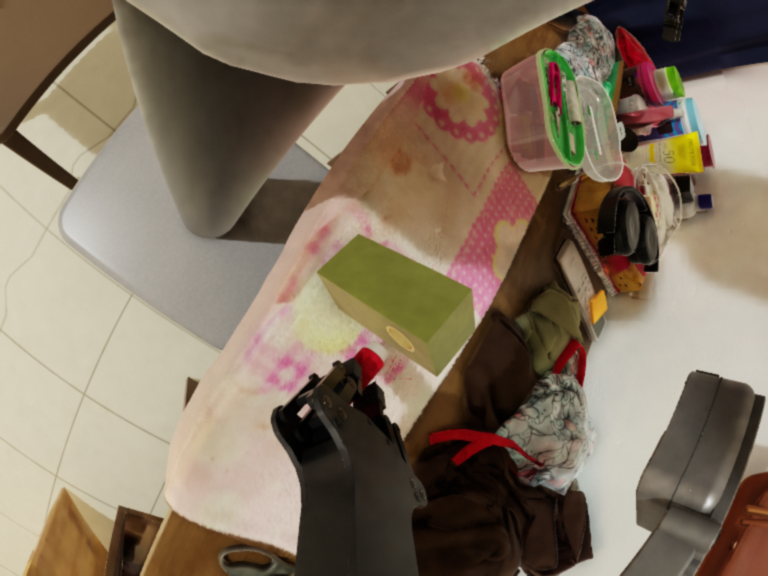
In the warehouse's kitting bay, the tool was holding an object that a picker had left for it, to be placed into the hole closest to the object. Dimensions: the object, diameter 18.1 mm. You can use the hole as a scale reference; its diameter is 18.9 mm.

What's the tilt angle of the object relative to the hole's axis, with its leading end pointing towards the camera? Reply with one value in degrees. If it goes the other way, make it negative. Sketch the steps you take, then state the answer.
If it were straight, the object would be seen about 78° from end-on
It's seen about 70° from end-on
Its tail end leans 78 - 70 = 8° towards the camera, so its leading end points away from the camera
Final answer: -8
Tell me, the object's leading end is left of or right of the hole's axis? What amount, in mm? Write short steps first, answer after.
Leading end at [380, 348], hole at [400, 339]
Gap along the axis ≈ 10.5 mm
Pushed straight in, it lands at [390, 337]
Its miss has a component of 8.3 px left
Scale that way ≈ 1.58 px/mm
Offset = 8.3 / 1.58 = 5.3 mm
Final answer: Left, 5.3 mm
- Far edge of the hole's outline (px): [397, 341]
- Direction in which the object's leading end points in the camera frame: [0.61, -0.64, 0.47]
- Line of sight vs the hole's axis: 75°
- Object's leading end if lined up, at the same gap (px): [389, 351]
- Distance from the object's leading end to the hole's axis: 12.9 mm
